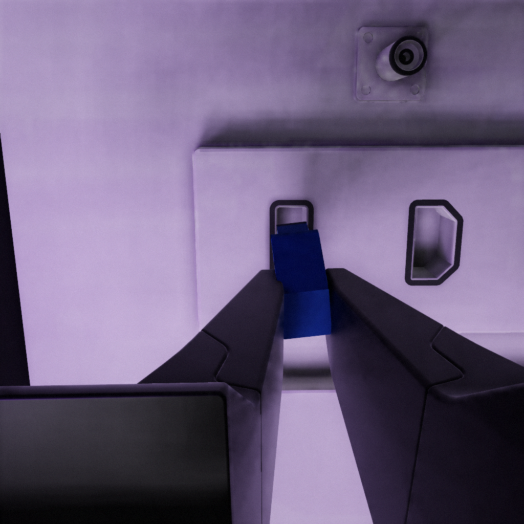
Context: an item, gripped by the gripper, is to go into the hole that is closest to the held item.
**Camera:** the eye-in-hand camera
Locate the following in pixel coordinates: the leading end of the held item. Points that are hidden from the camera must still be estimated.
(294, 260)
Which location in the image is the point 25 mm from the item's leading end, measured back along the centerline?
(305, 313)
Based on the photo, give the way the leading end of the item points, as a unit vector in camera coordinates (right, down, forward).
[-0.02, -0.40, 0.92]
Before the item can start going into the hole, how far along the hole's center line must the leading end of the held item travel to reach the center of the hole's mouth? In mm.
Can't tell exactly from nearly end-on: about 13 to 27 mm. A side view would help.
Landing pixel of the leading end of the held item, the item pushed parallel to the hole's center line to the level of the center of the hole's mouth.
(290, 246)
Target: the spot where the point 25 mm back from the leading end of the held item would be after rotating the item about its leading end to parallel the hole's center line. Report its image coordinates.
(305, 292)
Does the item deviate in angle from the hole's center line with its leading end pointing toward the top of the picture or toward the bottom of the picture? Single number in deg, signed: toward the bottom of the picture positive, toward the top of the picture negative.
-10
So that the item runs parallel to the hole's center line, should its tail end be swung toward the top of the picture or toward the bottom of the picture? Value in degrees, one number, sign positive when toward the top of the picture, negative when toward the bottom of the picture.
10
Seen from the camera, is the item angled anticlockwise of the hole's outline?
Yes
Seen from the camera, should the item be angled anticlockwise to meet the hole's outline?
No
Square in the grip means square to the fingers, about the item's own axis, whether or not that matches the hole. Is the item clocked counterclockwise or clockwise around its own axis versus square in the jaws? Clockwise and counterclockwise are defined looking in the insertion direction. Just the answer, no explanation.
Counterclockwise
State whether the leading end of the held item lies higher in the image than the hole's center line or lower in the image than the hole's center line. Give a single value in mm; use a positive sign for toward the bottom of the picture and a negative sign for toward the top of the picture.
0.4
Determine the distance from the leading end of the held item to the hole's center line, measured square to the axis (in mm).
0.5 mm
